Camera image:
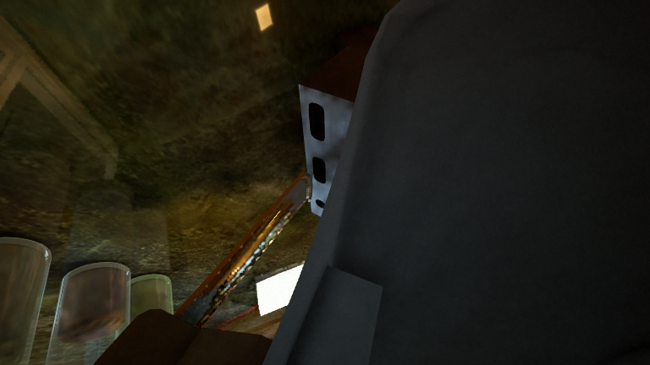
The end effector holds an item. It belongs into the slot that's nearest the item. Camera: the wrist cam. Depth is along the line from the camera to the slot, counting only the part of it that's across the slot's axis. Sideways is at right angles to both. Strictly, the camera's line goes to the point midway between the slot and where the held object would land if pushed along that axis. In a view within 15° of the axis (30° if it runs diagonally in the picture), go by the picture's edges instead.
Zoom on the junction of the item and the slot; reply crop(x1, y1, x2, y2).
crop(190, 120, 360, 290)
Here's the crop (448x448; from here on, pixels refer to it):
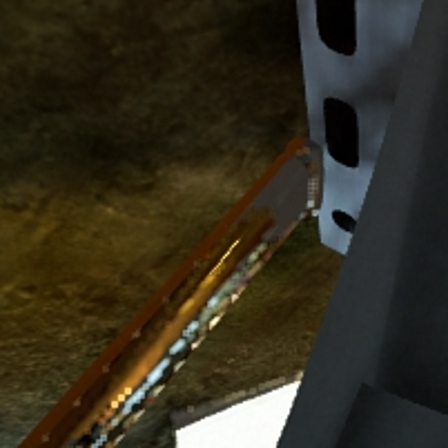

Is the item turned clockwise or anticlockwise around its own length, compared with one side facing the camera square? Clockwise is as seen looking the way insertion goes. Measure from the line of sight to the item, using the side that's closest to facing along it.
Anticlockwise

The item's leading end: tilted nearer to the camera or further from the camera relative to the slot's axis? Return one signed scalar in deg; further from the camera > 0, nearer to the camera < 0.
+13.6

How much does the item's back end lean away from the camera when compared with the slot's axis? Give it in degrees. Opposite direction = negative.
-13.6

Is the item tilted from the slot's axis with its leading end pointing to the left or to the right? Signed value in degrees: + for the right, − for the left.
-0.2
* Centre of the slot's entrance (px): [341, 134]
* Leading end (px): [311, 169]
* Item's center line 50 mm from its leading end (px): [169, 336]
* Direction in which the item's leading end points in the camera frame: [0.43, -0.55, 0.72]
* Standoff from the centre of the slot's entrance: 0.012 m
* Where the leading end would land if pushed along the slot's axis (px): [342, 134]
